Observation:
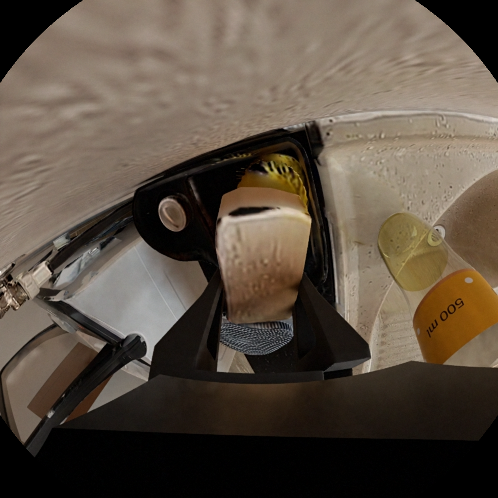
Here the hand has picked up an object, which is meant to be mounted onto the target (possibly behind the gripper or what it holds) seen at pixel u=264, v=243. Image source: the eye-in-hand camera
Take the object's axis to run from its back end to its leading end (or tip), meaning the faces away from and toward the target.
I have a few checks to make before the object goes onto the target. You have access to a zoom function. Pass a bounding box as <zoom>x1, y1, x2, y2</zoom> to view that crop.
<zoom>170, 80, 450, 360</zoom>
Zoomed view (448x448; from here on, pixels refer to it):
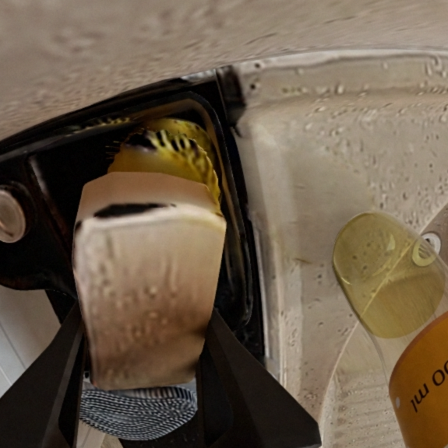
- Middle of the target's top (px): [151, 261]
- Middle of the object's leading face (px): [141, 271]
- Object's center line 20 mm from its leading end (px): [142, 305]
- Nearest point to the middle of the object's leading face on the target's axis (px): [142, 283]
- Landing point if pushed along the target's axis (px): [151, 250]
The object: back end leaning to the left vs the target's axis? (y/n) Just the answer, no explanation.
No
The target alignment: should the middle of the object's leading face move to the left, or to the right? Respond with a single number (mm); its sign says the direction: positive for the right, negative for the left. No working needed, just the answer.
2.0
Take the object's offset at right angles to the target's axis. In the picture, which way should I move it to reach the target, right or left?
right
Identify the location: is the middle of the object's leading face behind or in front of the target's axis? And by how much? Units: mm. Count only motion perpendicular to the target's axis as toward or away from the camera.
5.1 mm in front
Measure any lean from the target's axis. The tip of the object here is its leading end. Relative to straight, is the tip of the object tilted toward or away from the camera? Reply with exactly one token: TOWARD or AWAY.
TOWARD
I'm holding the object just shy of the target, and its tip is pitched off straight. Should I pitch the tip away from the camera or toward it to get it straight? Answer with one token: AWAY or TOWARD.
AWAY
